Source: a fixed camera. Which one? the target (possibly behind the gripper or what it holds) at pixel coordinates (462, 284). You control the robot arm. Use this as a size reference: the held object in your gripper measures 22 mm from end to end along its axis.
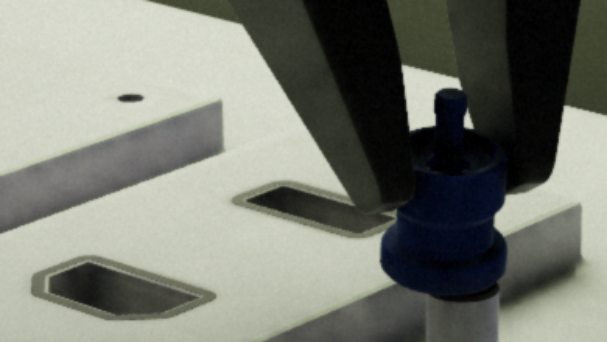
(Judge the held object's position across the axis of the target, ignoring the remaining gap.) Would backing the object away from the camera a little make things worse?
Yes
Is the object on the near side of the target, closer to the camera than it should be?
No
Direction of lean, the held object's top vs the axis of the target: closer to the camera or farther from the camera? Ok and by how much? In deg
closer, 8°
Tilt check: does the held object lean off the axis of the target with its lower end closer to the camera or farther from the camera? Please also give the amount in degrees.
farther, 8°
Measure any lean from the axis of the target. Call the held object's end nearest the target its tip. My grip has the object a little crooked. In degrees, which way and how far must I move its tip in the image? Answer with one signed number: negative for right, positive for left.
-3°
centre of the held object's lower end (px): [443, 266]
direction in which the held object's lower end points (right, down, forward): [-0.07, 0.87, 0.49]
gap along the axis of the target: 1.4 mm
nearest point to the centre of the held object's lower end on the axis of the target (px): [462, 272]
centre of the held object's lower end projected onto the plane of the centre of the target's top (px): [443, 278]
